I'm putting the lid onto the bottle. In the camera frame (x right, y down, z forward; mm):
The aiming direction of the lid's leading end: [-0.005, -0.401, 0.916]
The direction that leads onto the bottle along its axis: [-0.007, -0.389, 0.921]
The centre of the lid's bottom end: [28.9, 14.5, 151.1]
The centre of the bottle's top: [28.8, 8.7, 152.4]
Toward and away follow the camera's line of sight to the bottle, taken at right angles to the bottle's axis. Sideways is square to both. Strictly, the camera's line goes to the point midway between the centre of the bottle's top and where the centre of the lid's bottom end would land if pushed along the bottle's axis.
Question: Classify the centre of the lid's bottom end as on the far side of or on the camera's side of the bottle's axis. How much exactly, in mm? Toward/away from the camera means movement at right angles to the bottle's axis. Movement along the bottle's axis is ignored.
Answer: 4.5 mm to the far side
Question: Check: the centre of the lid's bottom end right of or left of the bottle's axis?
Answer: left
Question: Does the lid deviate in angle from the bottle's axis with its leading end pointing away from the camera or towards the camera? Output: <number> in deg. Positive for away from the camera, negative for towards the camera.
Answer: -1
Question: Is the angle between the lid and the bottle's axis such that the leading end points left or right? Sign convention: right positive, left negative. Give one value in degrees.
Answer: 0
